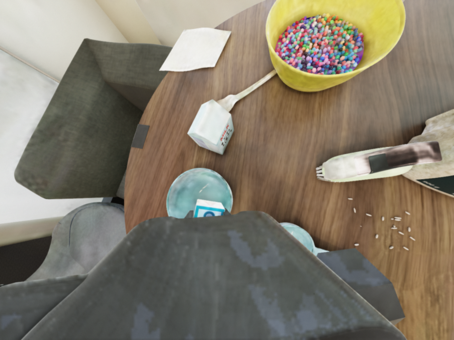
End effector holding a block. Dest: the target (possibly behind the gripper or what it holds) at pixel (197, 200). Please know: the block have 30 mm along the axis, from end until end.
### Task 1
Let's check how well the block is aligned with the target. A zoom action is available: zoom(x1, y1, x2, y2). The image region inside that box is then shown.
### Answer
zoom(140, 140, 310, 310)
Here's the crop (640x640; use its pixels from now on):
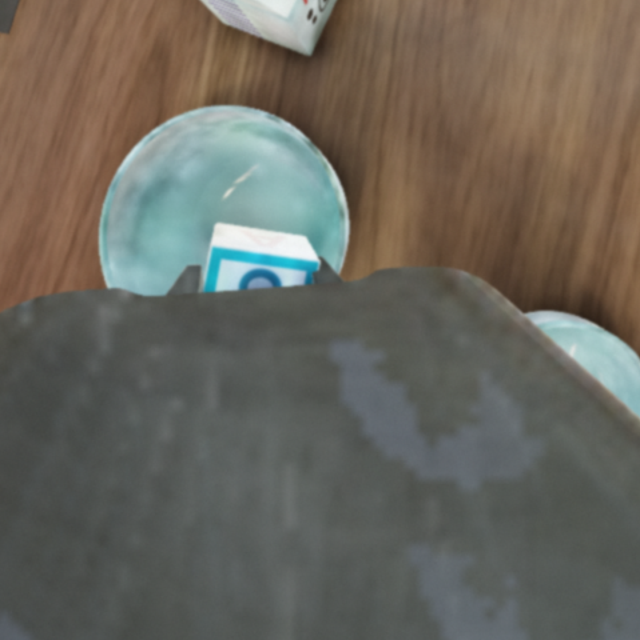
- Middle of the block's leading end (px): [253, 275]
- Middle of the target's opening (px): [217, 229]
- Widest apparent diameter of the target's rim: 251 px
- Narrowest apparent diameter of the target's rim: 235 px
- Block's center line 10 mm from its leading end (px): [254, 285]
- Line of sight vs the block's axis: 16°
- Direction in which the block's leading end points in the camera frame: [-0.17, 0.01, 0.99]
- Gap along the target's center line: 12.3 mm
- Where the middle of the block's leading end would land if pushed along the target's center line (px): [263, 270]

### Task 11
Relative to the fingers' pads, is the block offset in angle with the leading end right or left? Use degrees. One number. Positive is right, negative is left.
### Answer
-1

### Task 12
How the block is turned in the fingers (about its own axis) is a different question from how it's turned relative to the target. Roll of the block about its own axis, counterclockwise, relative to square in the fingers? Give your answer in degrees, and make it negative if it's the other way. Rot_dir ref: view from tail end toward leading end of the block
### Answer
-12

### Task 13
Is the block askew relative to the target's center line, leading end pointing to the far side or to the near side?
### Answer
Far side

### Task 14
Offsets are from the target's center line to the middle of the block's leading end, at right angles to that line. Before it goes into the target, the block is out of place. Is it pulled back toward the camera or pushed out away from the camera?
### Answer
Pulled back

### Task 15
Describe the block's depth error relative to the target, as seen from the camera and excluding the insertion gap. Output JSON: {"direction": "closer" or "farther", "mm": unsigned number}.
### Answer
{"direction": "closer", "mm": 13.2}

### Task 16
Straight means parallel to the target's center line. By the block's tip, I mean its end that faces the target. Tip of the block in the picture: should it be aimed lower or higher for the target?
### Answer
lower

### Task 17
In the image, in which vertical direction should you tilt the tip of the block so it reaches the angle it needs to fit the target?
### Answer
Down

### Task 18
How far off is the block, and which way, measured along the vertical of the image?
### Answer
17.5 mm toward the bottom

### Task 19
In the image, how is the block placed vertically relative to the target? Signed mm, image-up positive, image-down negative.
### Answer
-17.5 mm
